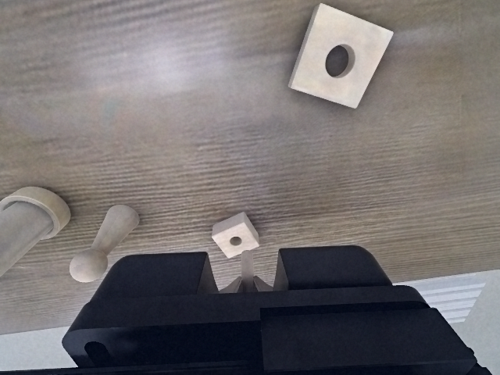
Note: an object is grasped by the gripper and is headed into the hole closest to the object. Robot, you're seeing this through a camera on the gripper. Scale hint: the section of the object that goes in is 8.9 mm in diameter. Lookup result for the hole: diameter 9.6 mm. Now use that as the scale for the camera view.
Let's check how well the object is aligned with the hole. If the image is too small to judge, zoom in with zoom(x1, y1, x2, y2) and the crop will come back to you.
zoom(200, 200, 300, 300)
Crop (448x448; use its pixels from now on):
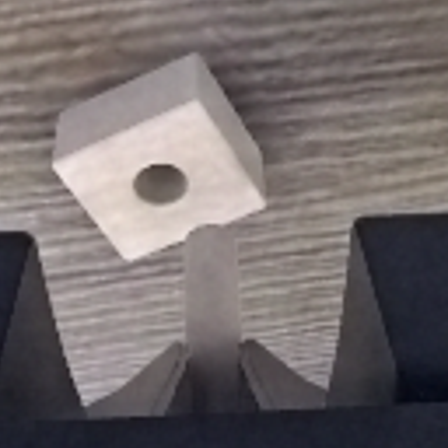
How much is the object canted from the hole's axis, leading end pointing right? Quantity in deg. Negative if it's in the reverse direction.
1
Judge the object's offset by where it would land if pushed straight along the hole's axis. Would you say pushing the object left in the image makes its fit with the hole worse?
No
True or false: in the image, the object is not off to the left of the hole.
True
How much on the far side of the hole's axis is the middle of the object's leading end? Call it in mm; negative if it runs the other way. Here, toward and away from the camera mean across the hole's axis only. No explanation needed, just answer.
-2.5
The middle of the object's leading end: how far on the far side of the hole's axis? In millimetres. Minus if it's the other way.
-2.5
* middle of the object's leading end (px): [210, 241]
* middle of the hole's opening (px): [160, 186]
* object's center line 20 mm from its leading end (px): [212, 341]
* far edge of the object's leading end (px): [210, 259]
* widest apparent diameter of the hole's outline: 54 px
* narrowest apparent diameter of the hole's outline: 40 px
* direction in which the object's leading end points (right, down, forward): [-0.03, -0.51, 0.86]
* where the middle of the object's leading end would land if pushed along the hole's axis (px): [206, 174]
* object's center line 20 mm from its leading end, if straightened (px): [215, 339]
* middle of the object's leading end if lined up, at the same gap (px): [160, 253]
